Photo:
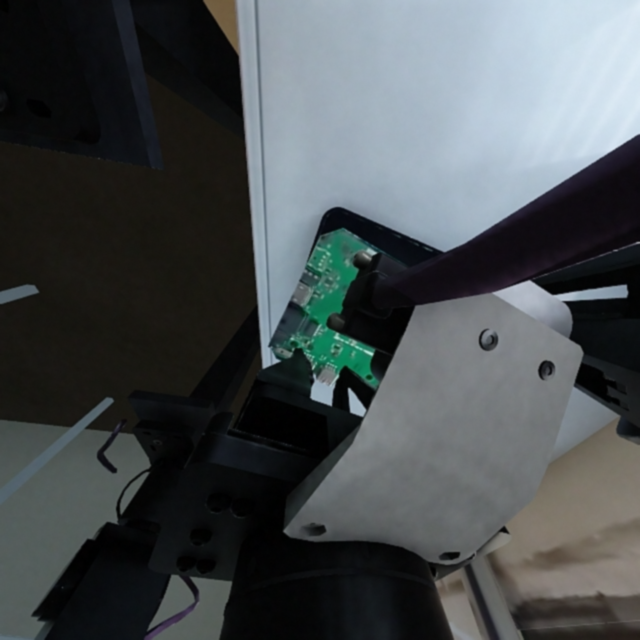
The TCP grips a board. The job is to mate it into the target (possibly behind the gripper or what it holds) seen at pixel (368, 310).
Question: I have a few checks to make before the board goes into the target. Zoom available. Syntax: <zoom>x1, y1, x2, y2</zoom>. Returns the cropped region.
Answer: <zoom>150, 80, 520, 450</zoom>
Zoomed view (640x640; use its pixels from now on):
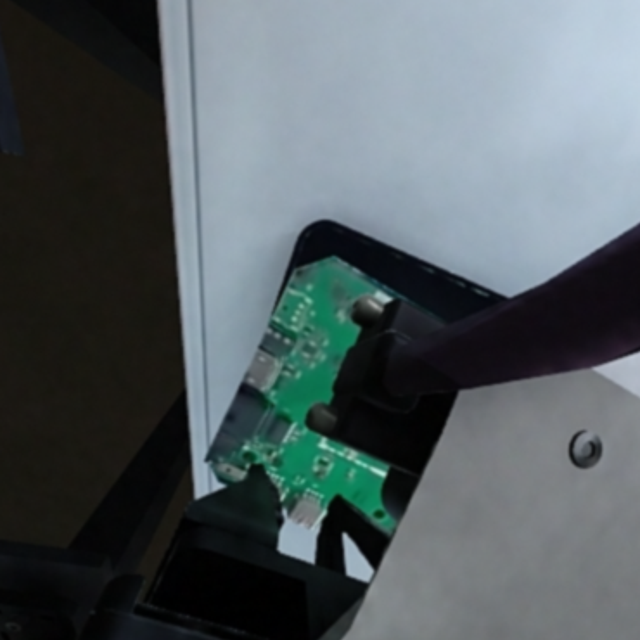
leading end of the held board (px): (357, 425)
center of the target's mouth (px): (377, 397)
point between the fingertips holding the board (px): (293, 490)
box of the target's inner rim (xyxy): [228, 214, 571, 513]
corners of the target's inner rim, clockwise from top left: (309, 214), (571, 329), (420, 513), (228, 450)
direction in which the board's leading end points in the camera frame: [-0.03, -0.39, 0.92]
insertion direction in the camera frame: [0.06, -0.51, 0.86]
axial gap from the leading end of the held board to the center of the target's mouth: 10.6 mm
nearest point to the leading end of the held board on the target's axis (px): (381, 409)
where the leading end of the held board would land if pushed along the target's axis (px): (354, 412)

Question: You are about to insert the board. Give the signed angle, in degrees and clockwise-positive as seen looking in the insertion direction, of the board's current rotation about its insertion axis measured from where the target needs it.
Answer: +7°

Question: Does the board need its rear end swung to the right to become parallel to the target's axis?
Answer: no

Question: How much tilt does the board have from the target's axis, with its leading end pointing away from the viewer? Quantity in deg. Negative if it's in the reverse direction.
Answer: 6

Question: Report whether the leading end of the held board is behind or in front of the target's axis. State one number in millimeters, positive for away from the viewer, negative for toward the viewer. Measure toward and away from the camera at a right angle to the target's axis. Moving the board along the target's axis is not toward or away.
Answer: 4.4

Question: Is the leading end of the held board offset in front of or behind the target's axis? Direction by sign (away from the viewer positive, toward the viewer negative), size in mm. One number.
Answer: 4.4
